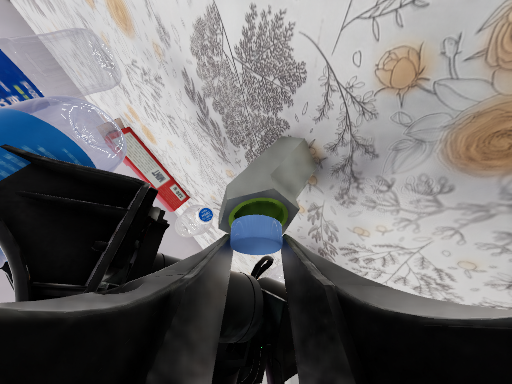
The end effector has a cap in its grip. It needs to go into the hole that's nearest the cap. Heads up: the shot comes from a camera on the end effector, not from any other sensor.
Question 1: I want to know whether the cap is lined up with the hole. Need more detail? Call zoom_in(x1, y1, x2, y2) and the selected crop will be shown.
zoom_in(180, 160, 300, 280)
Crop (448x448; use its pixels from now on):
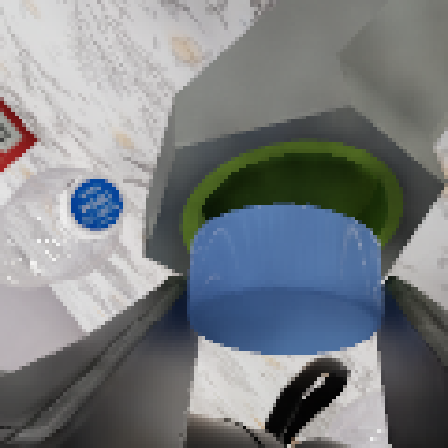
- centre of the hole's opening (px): [294, 222]
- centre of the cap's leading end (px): [285, 248]
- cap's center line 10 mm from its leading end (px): [284, 303]
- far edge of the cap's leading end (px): [295, 285]
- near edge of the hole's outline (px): [283, 154]
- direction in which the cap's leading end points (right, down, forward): [0.02, -0.80, 0.60]
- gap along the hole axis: 6.3 mm
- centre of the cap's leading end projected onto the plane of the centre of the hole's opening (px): [281, 221]

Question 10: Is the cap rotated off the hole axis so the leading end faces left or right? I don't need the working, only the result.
right

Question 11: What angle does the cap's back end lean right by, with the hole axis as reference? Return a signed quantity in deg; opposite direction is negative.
-10

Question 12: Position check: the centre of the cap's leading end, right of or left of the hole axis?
left

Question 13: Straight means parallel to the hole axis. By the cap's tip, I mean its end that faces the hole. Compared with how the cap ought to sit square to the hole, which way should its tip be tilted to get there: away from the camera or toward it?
Away from the camera

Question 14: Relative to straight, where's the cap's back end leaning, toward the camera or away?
It's leaning away from the camera.
